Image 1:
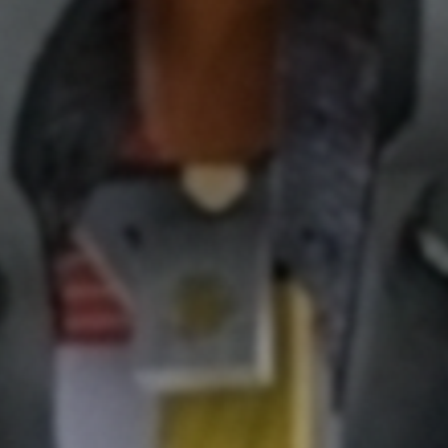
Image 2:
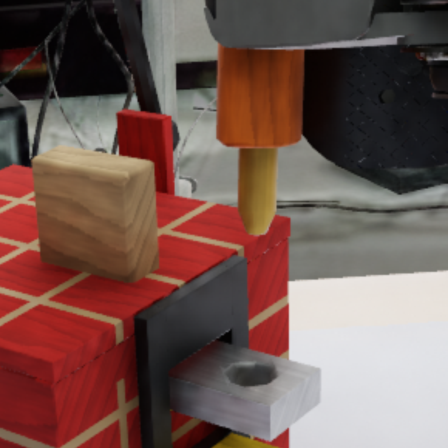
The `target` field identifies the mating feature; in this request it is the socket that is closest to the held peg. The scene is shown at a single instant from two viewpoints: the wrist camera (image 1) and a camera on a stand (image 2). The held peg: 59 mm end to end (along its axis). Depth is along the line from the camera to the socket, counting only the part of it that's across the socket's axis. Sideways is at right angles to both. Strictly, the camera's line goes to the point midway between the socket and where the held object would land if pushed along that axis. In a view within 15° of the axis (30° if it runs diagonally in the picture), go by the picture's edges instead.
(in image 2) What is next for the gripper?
Swing the held peg's back end 2.4 deg to the left and 12.6 deg toward the viewer, pivoting on its bottom. Move the held peg 1.4 mm to the left and 7.8 mm toward the viewer. Then guide it straight in.
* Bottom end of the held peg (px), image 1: [214, 196]
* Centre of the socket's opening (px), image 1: [196, 302]
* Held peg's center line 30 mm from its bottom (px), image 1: [212, 28]
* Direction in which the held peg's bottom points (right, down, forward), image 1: [0.00, 0.66, 0.75]
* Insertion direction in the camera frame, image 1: [0.21, 0.59, 0.78]
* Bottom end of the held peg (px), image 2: [256, 233]
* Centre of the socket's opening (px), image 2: [250, 373]
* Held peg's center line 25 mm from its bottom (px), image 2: [259, 83]
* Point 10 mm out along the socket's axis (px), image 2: [249, 321]
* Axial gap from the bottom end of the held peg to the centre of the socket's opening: 22.6 mm
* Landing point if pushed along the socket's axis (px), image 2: [258, 352]
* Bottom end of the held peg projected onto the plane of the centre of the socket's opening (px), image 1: [254, 275]
